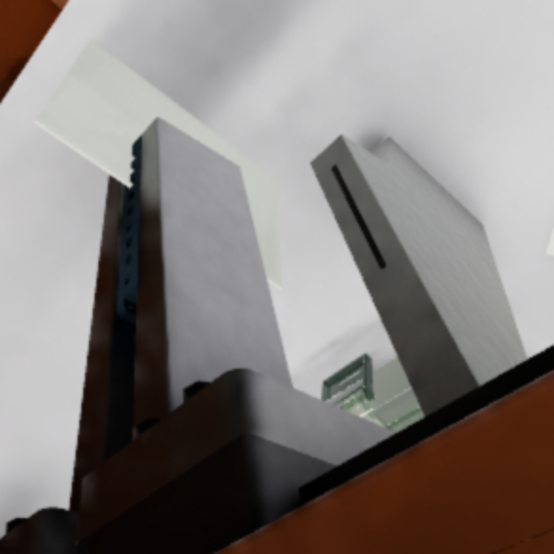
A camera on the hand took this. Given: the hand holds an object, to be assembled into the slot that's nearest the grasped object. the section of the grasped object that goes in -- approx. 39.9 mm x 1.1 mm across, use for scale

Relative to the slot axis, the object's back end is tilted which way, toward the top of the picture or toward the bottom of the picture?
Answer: up

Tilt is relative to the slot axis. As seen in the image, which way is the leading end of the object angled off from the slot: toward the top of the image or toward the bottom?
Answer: bottom

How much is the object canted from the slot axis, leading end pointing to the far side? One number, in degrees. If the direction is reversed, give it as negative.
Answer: -13

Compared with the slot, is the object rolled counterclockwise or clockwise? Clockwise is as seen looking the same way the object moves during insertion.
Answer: clockwise

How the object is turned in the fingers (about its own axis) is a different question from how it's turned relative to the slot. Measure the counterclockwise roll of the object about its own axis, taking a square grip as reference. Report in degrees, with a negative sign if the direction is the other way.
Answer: -2

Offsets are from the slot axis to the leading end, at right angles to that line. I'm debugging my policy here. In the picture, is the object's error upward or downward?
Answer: Downward

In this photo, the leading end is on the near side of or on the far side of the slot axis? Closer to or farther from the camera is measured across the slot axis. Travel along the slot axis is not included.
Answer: near side

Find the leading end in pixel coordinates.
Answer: (279, 229)

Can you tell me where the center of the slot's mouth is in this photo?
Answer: (356, 212)

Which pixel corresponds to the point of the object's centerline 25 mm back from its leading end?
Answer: (199, 171)

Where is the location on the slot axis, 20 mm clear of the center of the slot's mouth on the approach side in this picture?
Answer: (309, 185)

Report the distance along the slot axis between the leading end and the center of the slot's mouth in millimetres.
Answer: 32.9 mm

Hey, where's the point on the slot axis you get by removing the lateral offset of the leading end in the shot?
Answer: (276, 166)

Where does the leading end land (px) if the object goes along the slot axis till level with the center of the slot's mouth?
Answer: (365, 272)

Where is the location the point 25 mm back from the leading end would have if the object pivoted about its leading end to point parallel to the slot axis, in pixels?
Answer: (200, 190)

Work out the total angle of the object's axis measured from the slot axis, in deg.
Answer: 15°
